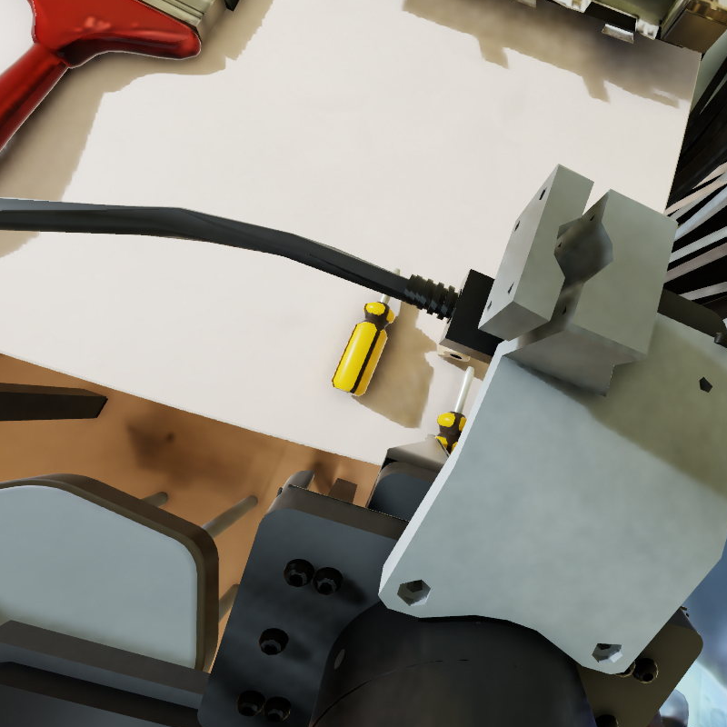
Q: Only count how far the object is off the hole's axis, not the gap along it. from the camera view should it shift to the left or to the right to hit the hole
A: to the left
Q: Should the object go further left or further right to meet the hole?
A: left
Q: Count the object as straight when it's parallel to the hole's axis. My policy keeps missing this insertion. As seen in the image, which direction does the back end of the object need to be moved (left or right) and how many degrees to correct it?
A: Left, 2 degrees
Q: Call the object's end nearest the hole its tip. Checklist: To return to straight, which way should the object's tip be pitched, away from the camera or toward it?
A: The tip should be pitched 7° toward the camera.
